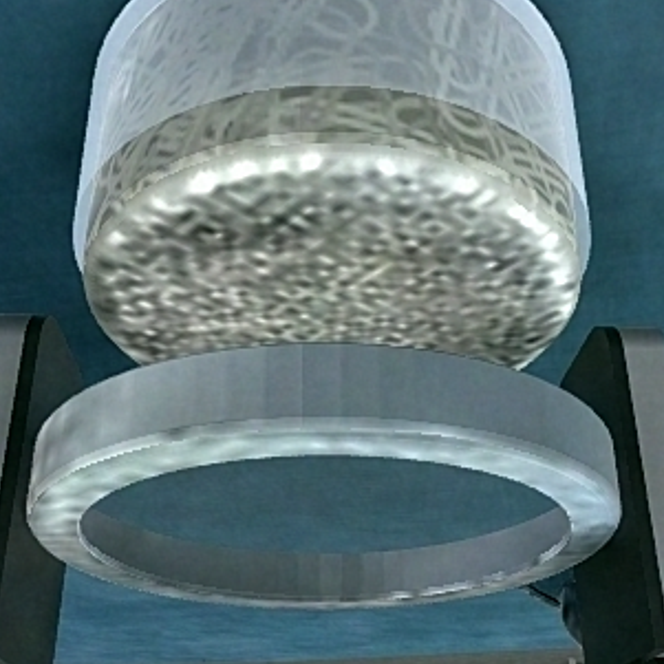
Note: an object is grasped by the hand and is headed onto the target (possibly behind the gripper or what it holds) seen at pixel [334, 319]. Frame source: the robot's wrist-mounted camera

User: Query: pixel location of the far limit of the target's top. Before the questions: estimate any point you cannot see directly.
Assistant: (333, 421)
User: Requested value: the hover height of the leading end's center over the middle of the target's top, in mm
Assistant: 17.7
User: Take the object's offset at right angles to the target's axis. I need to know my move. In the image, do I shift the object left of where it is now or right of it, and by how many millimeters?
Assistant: Right of it, 0.7 mm
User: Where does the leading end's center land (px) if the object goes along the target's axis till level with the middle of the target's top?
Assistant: (327, 341)
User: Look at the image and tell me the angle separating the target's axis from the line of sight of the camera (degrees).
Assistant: 59
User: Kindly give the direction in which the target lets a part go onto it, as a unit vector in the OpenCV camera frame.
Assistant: [-0.01, -0.92, 0.40]
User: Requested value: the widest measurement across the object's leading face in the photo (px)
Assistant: 575
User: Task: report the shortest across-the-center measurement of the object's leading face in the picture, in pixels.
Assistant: 214
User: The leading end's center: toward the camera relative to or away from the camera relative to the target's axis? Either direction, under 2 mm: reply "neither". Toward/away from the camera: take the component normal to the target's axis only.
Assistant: Away
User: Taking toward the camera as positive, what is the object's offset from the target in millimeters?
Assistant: -5.1 mm
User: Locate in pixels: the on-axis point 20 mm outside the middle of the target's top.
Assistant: (334, 481)
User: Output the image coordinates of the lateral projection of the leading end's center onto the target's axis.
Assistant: (334, 461)
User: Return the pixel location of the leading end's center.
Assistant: (327, 478)
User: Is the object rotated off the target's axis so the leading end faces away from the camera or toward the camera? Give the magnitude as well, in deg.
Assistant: 0°
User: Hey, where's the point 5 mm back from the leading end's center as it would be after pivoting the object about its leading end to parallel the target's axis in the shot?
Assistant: (327, 520)
